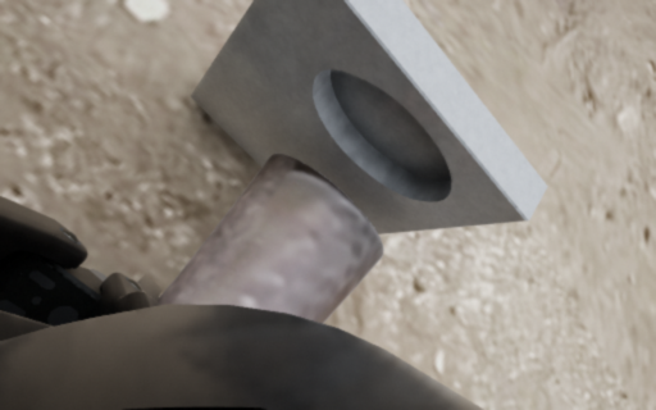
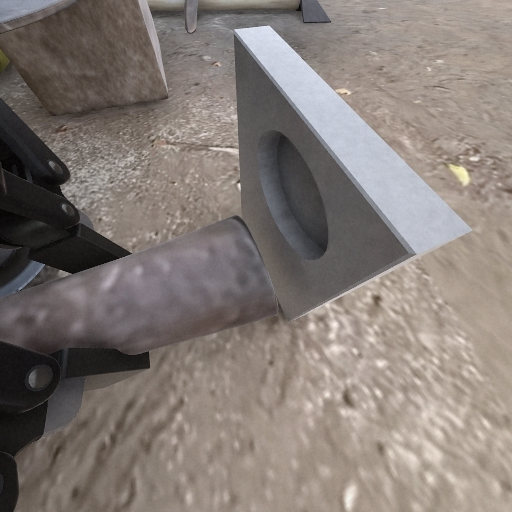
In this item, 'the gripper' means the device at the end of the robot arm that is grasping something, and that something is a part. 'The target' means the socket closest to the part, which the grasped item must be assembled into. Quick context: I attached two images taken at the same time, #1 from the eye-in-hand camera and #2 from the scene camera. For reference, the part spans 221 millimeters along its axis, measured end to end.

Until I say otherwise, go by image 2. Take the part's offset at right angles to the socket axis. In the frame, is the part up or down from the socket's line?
It's down from the line in the frame.

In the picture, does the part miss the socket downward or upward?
It misses downward in the picture.

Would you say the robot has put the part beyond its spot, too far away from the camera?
Yes

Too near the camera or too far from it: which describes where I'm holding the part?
Too far from it.
